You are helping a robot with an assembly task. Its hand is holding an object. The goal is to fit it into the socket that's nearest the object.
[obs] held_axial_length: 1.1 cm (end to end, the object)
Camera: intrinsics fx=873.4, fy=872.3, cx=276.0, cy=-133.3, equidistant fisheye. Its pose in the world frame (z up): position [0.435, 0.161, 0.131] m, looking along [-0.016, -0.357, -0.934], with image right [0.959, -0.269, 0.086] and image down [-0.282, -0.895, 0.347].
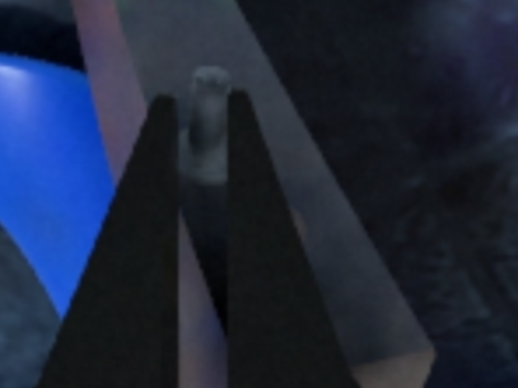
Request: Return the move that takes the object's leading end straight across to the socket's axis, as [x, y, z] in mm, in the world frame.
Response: [5.2, -2.2, 4.6]
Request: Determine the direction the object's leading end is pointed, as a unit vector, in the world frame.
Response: [-0.39, -0.92, -0.10]
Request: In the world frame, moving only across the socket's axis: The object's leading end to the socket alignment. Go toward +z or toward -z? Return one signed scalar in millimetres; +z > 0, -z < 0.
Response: 5
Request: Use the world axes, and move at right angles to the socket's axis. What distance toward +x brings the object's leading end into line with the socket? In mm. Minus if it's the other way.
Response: 5
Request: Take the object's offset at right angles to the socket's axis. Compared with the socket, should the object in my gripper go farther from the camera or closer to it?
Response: It should go closer to the camera.
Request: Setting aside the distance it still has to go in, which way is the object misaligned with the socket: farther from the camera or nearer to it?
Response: Farther
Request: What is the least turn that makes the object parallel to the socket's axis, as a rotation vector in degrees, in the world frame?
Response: [-5, 2, 0]
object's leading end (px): [201, 169]
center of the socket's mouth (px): [267, 226]
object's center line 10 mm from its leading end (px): [212, 82]
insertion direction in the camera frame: [-0.13, 0.93, 0.33]
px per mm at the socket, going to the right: 11.9
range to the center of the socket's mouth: 7.6 cm
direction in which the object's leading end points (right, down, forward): [-0.14, 0.90, 0.42]
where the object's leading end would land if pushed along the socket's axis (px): [199, 187]
